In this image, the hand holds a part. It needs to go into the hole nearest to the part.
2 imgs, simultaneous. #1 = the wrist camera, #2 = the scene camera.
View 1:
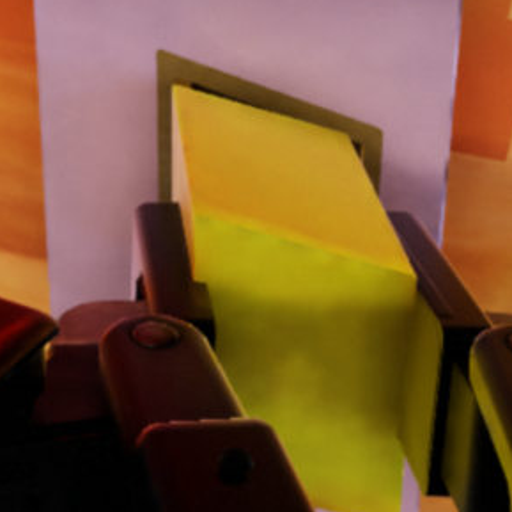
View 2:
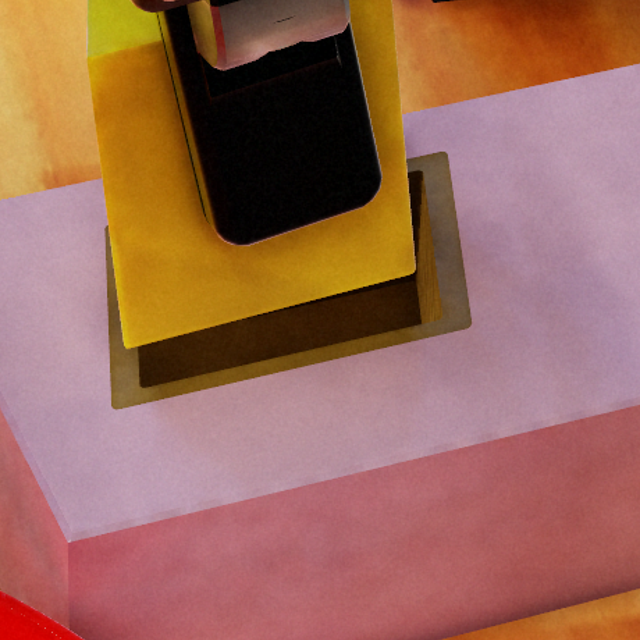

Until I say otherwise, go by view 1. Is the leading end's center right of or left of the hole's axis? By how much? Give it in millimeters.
left, 1.2 mm
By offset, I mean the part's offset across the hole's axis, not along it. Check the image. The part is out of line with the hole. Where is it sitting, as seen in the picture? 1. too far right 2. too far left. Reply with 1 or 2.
2
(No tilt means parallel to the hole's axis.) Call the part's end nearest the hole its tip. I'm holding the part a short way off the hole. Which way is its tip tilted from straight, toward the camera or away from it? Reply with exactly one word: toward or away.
away
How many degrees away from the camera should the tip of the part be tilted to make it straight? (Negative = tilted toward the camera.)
-4°
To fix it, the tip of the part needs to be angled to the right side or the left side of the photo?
It needs to be angled to the right side.
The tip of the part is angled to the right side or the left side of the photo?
It is angled to the left side.
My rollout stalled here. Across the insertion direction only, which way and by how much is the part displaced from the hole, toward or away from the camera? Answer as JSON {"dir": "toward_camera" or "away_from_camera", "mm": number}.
{"dir": "toward_camera", "mm": 2.8}
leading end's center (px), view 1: (257,219)
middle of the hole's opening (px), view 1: (265,221)
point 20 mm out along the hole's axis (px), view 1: (253,295)
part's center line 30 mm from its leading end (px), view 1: (289,334)
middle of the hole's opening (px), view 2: (286,275)
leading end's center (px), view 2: (268,259)
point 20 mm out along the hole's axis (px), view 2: (290,149)
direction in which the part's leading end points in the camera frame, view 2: [0.09, 0.86, 0.50]
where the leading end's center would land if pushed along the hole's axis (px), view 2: (267,284)
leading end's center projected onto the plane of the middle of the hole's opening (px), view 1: (260,205)
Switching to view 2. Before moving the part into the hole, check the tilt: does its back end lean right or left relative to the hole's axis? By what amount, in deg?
left, 7 deg
